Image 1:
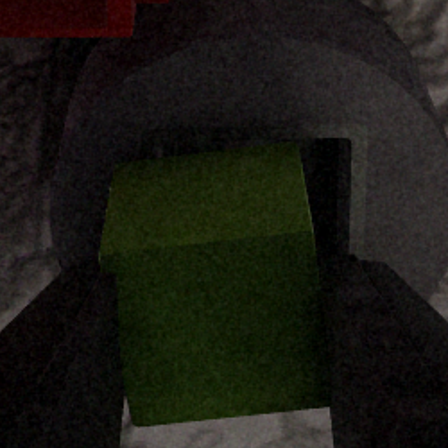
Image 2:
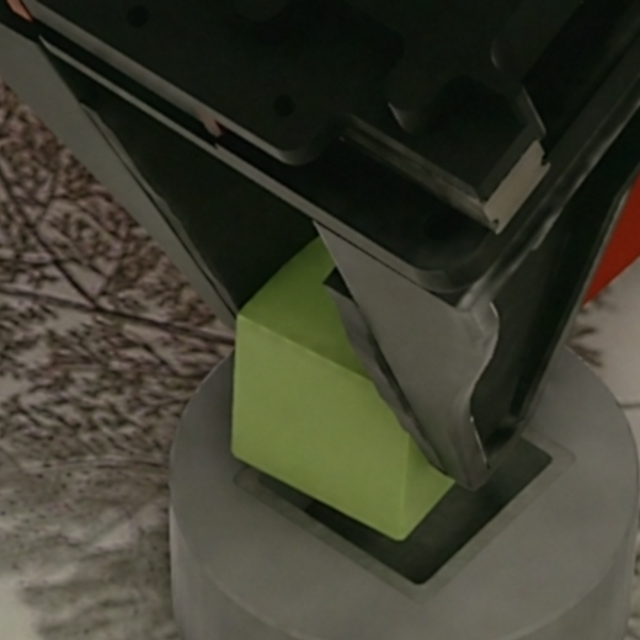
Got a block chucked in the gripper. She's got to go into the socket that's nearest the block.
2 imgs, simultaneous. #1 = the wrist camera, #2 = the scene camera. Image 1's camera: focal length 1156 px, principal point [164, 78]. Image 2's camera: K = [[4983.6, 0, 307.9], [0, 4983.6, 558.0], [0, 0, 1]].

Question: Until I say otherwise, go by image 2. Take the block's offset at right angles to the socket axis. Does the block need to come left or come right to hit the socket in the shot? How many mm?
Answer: Right, 4 mm
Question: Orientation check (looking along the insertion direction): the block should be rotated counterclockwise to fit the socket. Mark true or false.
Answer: False
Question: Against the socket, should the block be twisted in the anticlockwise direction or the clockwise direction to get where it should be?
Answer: clockwise
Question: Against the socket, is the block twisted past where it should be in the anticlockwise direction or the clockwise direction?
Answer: anticlockwise
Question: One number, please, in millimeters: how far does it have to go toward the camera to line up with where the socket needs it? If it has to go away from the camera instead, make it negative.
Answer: +3 mm
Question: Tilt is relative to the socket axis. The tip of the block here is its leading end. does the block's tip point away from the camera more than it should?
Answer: no
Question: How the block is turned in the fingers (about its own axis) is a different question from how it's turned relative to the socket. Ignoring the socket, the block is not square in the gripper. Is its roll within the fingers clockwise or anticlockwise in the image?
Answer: Anticlockwise
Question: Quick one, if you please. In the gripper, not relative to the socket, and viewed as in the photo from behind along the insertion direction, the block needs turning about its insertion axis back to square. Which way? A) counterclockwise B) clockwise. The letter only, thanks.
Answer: B
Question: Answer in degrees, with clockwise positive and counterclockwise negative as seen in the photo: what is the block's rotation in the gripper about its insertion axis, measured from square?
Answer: -7°
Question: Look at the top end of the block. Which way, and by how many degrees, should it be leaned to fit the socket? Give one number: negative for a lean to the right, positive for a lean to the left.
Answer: +2°
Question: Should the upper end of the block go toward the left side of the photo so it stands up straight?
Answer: Yes
